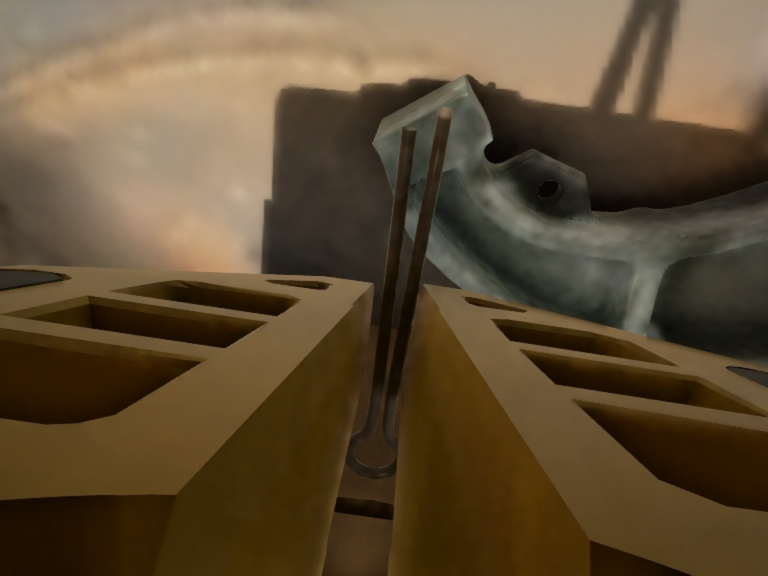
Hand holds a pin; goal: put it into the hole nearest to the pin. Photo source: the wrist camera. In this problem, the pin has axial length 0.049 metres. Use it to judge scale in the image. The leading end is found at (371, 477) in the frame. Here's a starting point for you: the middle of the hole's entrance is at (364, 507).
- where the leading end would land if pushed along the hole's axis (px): (365, 523)
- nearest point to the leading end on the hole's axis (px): (370, 462)
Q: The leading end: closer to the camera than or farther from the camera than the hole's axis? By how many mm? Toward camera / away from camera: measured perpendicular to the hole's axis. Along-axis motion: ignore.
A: 2.8 mm closer
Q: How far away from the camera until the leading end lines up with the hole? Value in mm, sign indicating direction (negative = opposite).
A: 2.8
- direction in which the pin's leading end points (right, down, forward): [-0.12, 0.87, 0.47]
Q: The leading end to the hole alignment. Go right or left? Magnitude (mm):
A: 0.3 mm left
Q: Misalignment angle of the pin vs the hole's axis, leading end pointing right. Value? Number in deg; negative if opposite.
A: -1
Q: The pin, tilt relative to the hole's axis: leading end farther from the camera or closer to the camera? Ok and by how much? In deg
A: 0°
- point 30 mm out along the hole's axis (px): (388, 327)
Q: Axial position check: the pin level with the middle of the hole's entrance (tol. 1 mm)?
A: no
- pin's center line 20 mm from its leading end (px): (390, 351)
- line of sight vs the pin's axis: 46°
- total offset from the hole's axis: 2.8 mm
